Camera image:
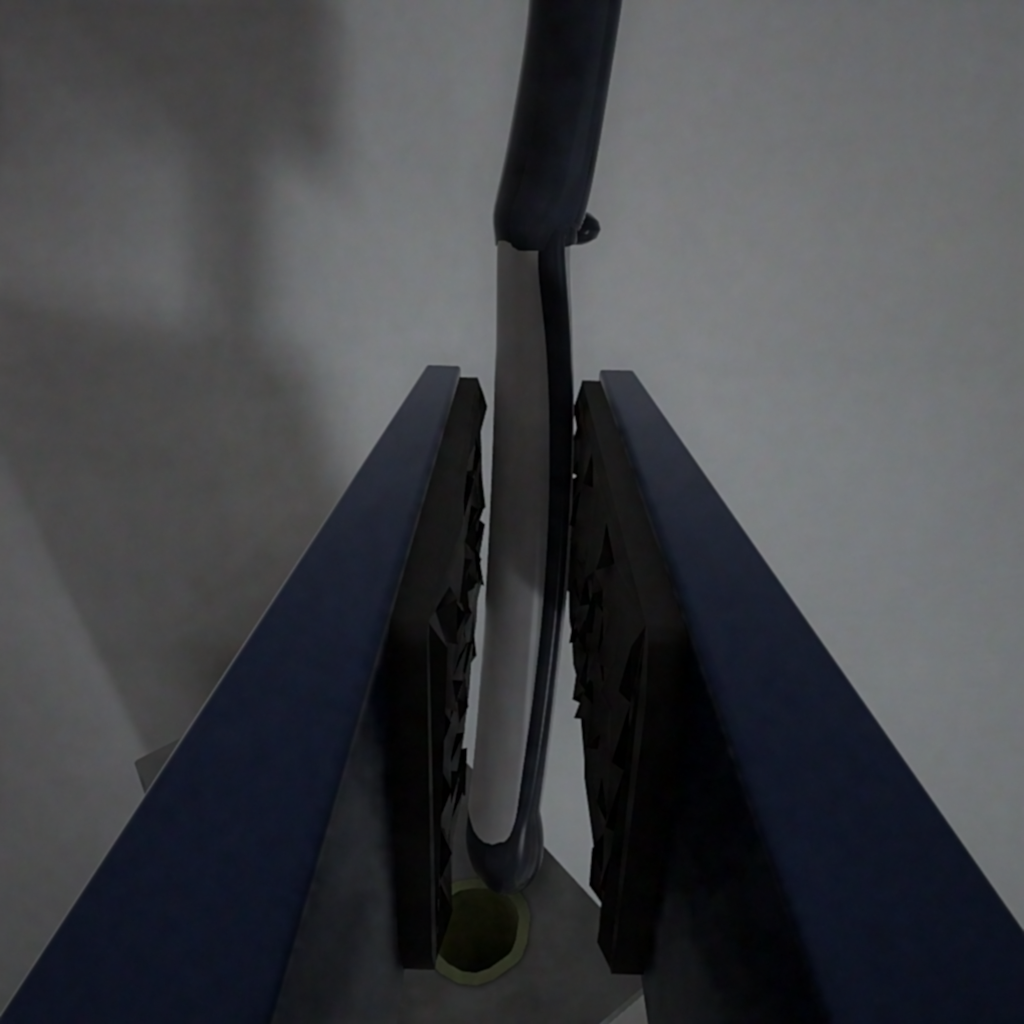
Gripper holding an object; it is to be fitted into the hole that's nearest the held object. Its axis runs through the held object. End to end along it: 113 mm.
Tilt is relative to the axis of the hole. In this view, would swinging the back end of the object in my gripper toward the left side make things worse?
No

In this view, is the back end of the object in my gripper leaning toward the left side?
No

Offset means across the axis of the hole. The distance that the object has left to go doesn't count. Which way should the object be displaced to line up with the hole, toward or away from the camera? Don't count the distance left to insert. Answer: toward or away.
toward

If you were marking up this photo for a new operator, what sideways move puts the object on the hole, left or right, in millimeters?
Left, 5.6 mm

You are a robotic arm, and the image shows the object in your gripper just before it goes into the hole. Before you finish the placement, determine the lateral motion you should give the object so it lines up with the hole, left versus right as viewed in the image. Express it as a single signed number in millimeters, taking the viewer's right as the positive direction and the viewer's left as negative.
-5.6 mm

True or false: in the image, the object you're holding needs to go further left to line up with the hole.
True
